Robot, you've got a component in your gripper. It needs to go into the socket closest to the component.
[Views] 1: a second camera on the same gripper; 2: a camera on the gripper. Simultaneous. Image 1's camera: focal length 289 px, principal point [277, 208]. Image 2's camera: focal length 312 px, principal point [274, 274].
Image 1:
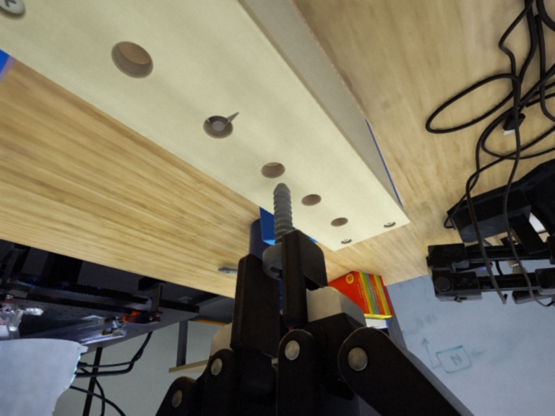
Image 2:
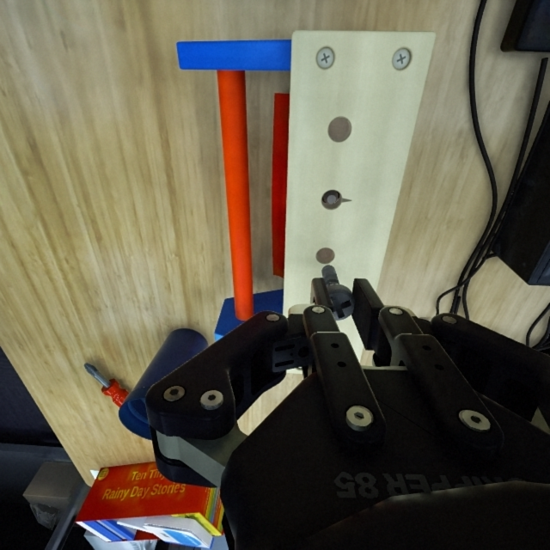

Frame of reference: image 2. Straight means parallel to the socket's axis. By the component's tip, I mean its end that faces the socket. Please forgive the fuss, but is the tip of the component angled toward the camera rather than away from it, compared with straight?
No
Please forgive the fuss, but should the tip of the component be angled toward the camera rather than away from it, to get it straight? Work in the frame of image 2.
Yes
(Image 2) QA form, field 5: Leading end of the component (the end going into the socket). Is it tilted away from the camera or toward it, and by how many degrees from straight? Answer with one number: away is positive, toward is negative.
7°
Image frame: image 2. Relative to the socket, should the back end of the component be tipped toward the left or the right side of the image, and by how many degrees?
Toward the left side, 2 degrees
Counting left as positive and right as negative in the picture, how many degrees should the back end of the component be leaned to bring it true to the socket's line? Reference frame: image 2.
2°
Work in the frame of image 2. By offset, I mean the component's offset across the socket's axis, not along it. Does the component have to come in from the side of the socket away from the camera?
Yes
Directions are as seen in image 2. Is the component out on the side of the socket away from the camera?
Yes
